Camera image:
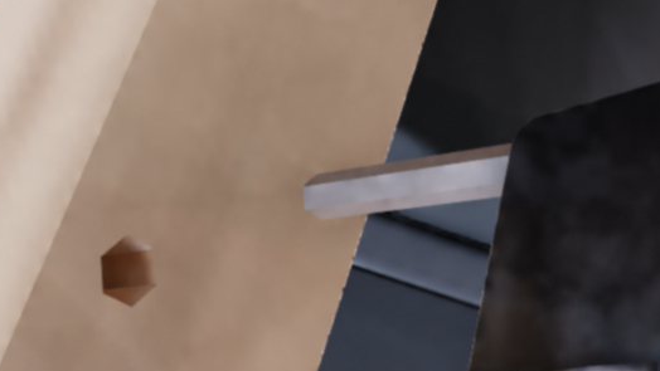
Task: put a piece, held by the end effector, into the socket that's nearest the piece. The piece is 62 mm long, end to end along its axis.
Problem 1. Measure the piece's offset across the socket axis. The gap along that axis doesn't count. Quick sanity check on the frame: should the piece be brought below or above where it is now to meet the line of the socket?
Below
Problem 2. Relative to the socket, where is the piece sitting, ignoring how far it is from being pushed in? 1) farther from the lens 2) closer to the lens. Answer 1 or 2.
1
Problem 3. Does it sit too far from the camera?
Yes.
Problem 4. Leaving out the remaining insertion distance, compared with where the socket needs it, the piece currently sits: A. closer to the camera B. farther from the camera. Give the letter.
B
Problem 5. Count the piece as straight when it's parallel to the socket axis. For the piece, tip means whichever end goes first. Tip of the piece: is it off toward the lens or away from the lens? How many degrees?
Toward the lens, 3°
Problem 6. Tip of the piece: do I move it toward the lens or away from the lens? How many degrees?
Away from the lens, 3°
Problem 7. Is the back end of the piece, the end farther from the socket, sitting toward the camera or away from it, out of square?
Away from it
